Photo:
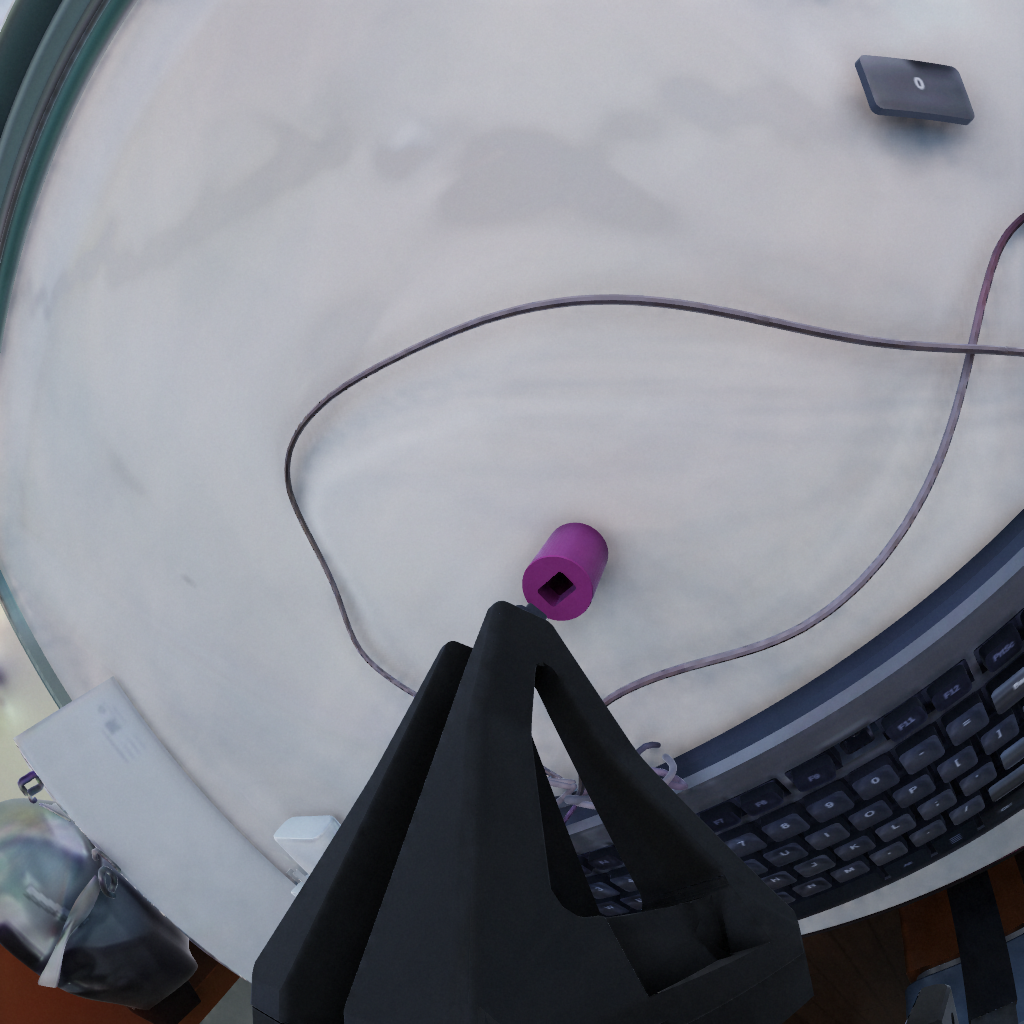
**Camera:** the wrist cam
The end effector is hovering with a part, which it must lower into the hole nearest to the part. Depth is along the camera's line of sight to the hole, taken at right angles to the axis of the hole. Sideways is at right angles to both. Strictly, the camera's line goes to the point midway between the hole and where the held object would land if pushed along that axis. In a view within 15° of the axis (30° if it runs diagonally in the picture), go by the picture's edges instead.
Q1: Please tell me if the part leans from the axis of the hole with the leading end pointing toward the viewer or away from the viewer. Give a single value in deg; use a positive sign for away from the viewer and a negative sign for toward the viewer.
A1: 0.9
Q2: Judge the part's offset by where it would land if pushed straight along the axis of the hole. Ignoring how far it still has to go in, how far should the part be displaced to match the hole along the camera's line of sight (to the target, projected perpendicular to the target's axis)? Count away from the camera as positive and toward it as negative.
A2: +3.6 mm
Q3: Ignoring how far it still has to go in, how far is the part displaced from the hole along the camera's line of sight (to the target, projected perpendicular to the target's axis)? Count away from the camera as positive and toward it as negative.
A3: -3.6 mm
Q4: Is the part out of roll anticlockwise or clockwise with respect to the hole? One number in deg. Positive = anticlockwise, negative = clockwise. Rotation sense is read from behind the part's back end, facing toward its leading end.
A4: 7.3
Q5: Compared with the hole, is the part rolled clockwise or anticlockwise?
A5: Anticlockwise
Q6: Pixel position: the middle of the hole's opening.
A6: (556, 589)
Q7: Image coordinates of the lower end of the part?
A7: (528, 620)
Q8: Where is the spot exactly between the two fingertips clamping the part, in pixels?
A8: (495, 633)
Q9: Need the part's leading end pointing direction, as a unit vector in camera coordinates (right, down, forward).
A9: [0.33, -0.30, 0.89]
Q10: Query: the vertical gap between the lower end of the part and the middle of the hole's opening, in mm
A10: 24.0
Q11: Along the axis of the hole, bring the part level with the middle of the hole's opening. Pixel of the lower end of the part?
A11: (555, 575)
